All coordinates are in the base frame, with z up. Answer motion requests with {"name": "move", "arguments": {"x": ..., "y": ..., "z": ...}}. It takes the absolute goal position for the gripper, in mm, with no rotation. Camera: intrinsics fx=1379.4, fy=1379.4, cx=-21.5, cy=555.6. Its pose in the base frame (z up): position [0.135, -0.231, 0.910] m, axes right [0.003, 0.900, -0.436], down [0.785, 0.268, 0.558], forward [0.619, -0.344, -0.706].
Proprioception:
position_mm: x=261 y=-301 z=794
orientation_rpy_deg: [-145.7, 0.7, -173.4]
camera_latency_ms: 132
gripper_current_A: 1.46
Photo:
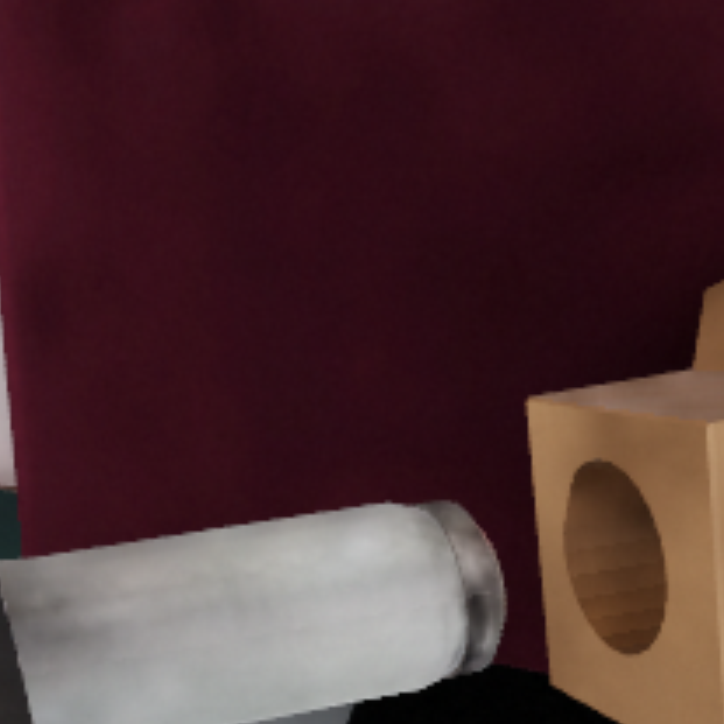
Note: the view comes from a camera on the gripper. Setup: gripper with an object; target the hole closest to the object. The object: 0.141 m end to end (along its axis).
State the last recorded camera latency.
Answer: 132 ms
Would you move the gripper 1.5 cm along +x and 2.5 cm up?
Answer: {"name": "move", "arguments": {"x": 276, "y": -301, "z": 819}}
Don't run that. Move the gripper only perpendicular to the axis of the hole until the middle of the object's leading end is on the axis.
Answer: {"name": "move", "arguments": {"x": 258, "y": -299, "z": 797}}
